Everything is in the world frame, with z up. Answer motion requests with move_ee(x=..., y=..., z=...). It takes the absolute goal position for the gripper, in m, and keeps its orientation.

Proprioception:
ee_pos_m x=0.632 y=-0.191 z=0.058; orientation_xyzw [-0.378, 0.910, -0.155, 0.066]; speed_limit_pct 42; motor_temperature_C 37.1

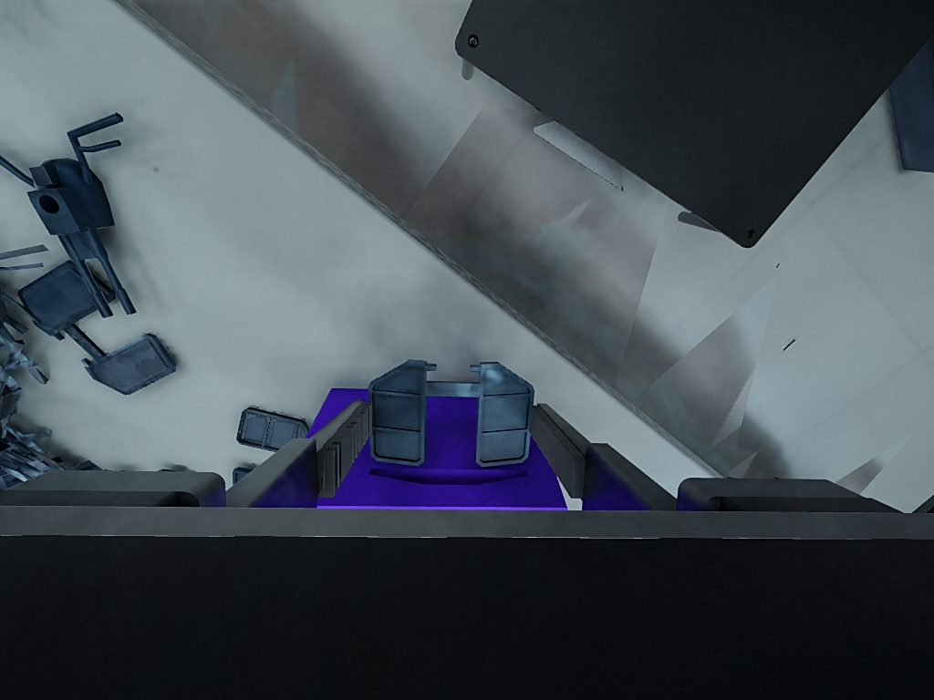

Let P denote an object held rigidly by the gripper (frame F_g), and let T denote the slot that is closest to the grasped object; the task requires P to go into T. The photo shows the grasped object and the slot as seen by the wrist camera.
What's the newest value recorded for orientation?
[-0.378, 0.910, -0.155, 0.066]
